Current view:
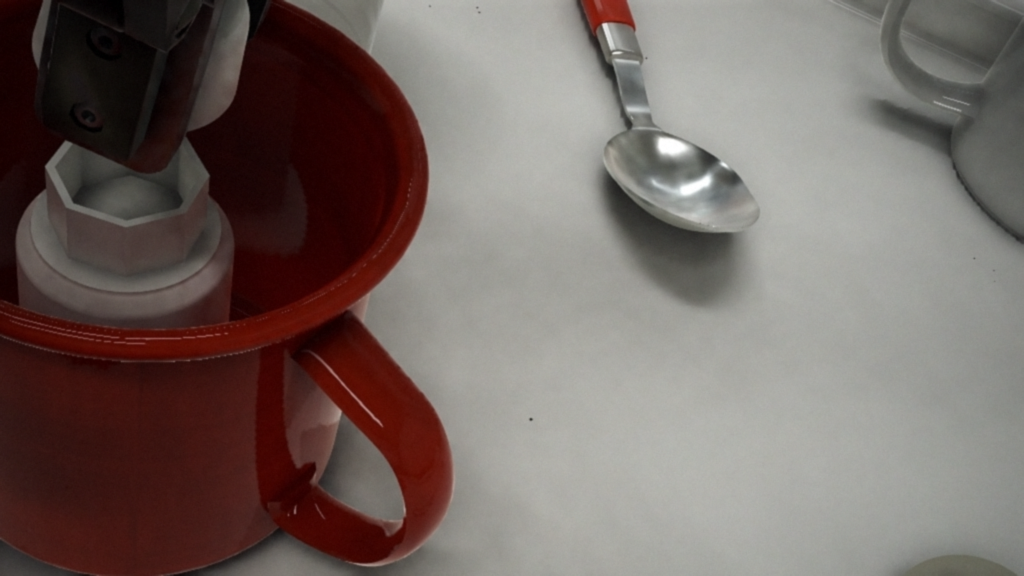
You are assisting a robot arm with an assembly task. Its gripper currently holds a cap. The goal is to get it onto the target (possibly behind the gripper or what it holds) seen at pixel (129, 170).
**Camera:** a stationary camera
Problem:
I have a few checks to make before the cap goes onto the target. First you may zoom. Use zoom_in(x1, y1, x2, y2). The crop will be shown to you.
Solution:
zoom_in(0, 0, 410, 410)
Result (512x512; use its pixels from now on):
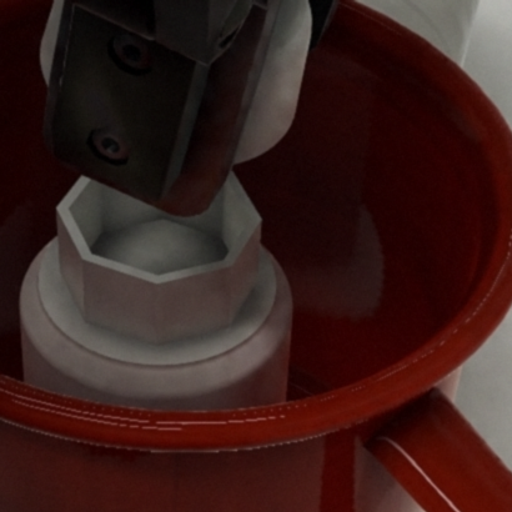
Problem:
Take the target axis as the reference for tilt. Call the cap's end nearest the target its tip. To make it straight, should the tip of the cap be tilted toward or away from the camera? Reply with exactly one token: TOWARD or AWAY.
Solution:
TOWARD
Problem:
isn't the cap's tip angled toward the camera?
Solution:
no
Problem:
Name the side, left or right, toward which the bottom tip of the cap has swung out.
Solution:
left
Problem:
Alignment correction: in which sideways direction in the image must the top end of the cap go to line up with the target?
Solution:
Left
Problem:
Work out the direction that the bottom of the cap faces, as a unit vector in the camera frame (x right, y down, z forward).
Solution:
[-0.40, 0.57, 0.71]
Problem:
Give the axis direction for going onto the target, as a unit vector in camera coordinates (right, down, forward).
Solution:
[-0.23, 0.66, 0.71]
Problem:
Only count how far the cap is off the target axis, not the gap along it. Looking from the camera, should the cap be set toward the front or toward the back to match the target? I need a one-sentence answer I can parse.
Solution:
It should be set toward the front.
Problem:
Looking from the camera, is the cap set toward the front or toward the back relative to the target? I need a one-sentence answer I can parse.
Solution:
It is set toward the back.
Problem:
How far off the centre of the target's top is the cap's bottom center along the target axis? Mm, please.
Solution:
19 mm
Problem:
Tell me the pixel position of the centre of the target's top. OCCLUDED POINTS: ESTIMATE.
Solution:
(162, 212)
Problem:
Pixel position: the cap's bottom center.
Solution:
(172, 73)
